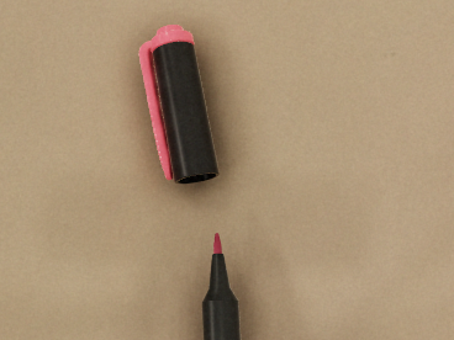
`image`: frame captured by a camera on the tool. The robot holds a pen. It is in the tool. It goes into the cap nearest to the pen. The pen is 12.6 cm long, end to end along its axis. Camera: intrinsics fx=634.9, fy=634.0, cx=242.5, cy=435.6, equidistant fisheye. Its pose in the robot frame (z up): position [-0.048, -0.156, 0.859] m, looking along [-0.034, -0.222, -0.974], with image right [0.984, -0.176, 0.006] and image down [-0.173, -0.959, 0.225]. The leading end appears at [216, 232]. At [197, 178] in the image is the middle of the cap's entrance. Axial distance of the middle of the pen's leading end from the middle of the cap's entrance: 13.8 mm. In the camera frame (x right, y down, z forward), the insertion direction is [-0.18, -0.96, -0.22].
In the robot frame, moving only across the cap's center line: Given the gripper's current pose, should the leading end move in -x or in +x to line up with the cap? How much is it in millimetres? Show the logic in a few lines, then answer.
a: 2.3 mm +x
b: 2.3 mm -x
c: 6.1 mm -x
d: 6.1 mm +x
Move right ≈ -2.2 mm, along [1.00, 0.00, -0.03]
Move away from the camera ≈ 3.2 mm, along [-0.03, 0.00, -1.00]
x: -2.2 × 1.0 + 3.2 × -0.03 = -2.3 mm
=> b
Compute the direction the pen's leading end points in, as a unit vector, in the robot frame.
[0.13, 0.99, -0.11]
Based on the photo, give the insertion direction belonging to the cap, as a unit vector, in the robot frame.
[0.00, 1.00, 0.00]
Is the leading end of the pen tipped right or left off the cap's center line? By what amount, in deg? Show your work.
Leading end at [216, 232]
20 mm back along its center line: [221, 320]
If it were straight, that would be at [232, 319]
The difference has a component of 11.7 px left
At about 4.47 px/mm, that's 11.7 / 4.47 = 2.6 mm
Its tail end leans asin(2.6 / 20) = 7° that way, so its leading end points right
=> Right, 7 degrees
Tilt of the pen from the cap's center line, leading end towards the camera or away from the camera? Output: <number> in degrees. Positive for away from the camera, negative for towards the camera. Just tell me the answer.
6
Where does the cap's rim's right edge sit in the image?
[215, 175]
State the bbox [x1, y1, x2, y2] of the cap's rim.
[178, 173, 215, 183]
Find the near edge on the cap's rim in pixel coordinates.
[196, 175]
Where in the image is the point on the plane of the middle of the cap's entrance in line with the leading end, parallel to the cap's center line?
[206, 174]
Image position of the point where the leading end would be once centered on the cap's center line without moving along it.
[207, 235]
